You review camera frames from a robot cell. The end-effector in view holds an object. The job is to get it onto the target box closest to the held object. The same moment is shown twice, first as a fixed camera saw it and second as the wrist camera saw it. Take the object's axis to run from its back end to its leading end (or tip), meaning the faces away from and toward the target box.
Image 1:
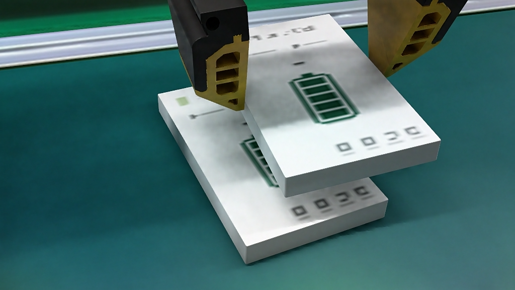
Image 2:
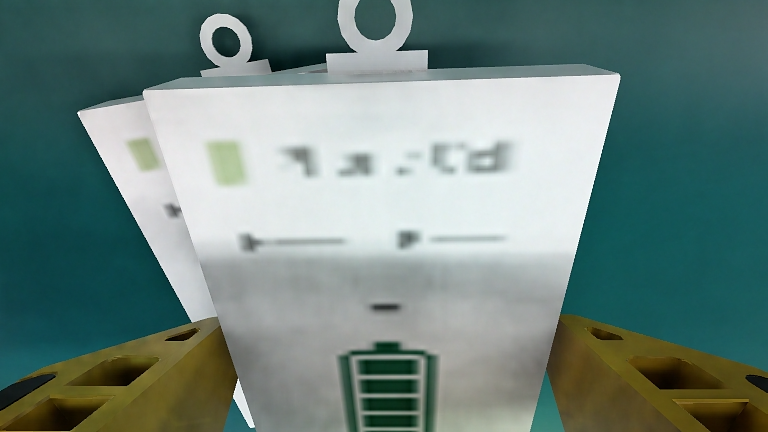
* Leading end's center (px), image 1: (310, 100)
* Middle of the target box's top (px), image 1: (261, 141)
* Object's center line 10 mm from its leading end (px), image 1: (311, 85)
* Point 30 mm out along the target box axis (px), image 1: (264, 96)
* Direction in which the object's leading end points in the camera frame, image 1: [0.02, 0.76, 0.65]
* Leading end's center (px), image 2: (388, 324)
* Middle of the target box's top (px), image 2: (299, 293)
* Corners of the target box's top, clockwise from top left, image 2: (72, 110), (386, 55), (436, 404), (249, 429)
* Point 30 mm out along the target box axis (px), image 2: (279, 370)
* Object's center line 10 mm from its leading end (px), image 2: (388, 353)
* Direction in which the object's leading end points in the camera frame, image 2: [0.02, -0.48, 0.88]
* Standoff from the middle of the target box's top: 20 mm
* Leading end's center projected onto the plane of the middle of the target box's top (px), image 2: (385, 279)
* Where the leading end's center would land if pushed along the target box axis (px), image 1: (307, 128)

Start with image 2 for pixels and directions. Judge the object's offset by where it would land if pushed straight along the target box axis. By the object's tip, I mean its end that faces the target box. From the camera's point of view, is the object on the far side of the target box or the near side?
The near side

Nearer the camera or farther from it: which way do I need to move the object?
Farther from it.

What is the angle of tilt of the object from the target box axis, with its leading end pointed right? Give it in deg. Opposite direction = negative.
3.3

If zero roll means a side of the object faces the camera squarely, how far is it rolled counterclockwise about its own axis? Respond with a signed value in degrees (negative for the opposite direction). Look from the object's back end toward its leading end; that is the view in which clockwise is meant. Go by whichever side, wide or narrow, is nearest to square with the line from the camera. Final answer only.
2.5

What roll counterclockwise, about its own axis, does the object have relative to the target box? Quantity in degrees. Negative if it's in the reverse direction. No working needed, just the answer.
-6.9

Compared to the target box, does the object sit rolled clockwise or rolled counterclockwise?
Clockwise

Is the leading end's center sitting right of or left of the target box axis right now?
Right

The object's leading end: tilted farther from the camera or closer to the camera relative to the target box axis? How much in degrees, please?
0.9° closer
